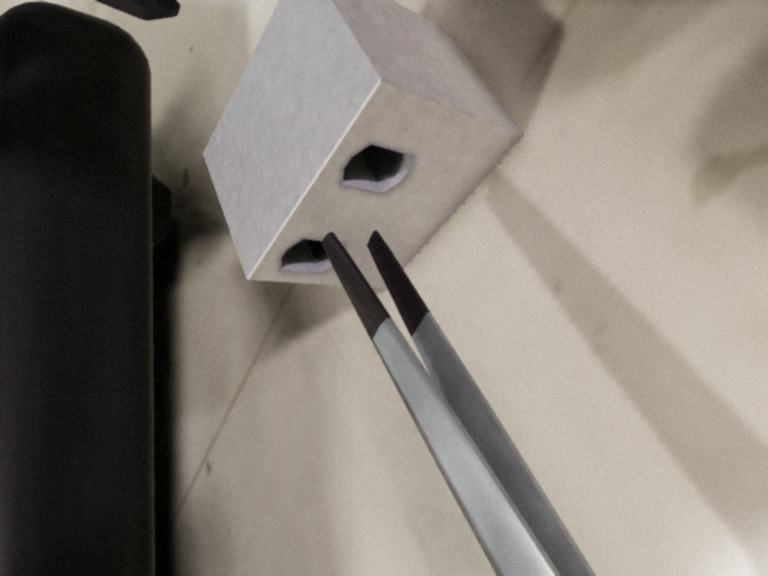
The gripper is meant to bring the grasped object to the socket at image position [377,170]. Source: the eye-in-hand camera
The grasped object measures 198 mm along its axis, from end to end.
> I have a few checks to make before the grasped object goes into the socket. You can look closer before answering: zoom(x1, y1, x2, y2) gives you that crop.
zoom(170, 90, 520, 440)
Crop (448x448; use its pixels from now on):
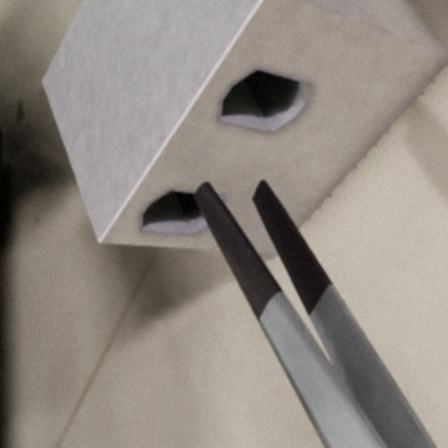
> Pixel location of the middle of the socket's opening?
(265, 102)
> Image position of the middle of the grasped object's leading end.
(231, 190)
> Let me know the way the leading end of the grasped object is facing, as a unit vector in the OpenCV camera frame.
[-0.43, -0.73, 0.53]
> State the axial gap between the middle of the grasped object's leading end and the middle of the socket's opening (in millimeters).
12.6 mm
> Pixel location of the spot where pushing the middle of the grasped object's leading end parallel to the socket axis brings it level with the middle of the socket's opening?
(209, 145)
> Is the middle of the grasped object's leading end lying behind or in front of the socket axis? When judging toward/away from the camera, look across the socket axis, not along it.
behind
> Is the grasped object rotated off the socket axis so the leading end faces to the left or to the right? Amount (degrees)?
left, 3.5°
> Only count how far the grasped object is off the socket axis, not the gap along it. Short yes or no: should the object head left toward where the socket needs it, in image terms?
No
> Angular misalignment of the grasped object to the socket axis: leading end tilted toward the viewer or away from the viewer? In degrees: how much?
away, 3.6°
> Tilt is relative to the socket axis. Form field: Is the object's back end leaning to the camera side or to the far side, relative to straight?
The back end leans 3.6° to the camera side.
